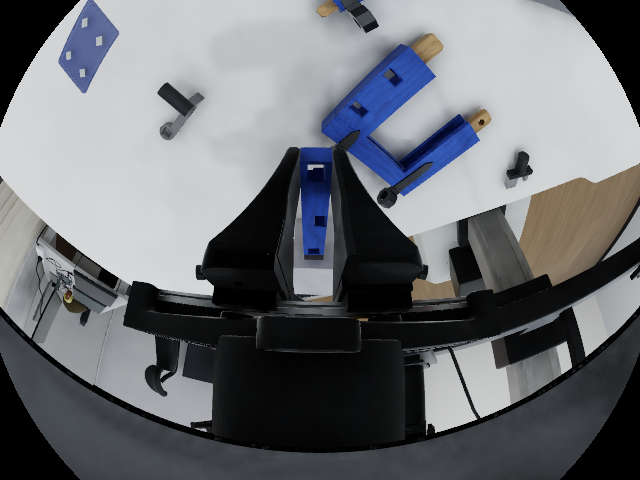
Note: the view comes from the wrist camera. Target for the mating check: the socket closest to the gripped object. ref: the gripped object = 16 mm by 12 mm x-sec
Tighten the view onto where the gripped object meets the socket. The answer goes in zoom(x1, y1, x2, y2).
zoom(270, 180, 370, 280)
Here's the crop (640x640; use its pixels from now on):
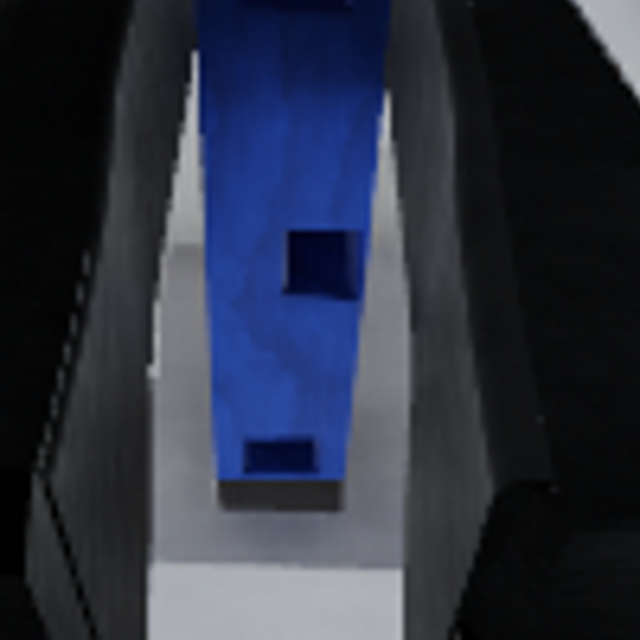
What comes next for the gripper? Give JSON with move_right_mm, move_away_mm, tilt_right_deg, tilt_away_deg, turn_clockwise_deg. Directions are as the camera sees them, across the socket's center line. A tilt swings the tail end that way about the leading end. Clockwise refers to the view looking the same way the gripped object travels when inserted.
{"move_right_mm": 0.0, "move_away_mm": 0.6, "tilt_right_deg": 0, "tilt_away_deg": 6, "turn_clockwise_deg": 3}
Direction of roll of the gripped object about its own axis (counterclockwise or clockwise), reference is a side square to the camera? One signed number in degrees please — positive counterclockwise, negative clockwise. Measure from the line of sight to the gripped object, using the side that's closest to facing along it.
2
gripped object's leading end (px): [279, 439]
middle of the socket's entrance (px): [278, 469]
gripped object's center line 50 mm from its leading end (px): [286, 181]
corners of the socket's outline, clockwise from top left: [215, 426], [344, 430], [343, 513], [209, 509]
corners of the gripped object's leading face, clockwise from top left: [215, 398], [341, 397], [345, 480], [215, 481]
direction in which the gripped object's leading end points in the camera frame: [-0.04, 0.53, 0.85]
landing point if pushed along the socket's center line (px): [278, 472]
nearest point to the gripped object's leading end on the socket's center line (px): [279, 435]
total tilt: 6 deg
